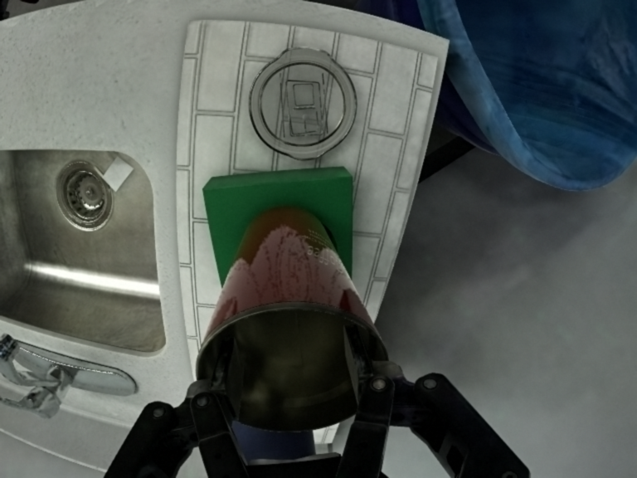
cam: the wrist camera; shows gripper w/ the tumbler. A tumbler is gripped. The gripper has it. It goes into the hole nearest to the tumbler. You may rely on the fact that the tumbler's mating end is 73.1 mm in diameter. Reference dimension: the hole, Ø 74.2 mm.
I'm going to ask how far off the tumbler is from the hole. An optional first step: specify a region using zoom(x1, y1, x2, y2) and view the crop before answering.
zoom(160, 90, 500, 430)
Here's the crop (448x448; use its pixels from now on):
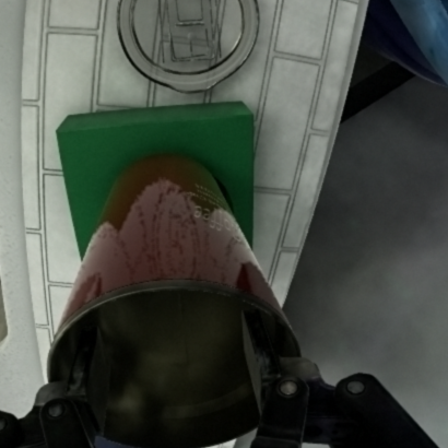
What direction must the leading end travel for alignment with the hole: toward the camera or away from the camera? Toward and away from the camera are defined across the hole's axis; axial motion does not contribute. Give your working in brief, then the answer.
Leading end at [165, 205], hole at [176, 218]
Gap along the axis ≈ 3.5 mm
Pushed straight in, it lands at [165, 202]
Its miss has a component of 16.7 px toward the camera
Scale that way ≈ 1.4 px/mm
Offset = 16.7 / 1.4 = 11.9 mm
So: away
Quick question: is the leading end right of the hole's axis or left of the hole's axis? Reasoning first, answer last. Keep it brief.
Leading end at [165, 205], hole at [176, 218]
Gap along the axis ≈ 3.5 mm
Pushed straight in, it lands at [165, 202]
Its miss has a component of 10.0 px left
Scale that way ≈ 1.57 px/mm
Offset = 10.0 / 1.57 = 6.4 mm
So: left
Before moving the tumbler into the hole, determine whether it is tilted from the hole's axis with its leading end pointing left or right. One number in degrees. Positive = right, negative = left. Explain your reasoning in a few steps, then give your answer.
Leading end at [165, 205]
50 mm back along its center line: [167, 247]
If it were straight, that would be at [167, 248]
The difference has a component of 0.4 px left
At about 1.94 px/mm, that's 0.4 / 1.94 = 0.2 mm
Its back end leans asin(0.2 / 50) = 0° that way
So: 0
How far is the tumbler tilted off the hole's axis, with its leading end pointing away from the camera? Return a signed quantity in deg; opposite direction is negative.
1
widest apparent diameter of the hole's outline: 115 px
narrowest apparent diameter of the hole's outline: 101 px
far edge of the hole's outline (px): [180, 265]
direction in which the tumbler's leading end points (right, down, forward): [-0.11, -0.41, 0.90]
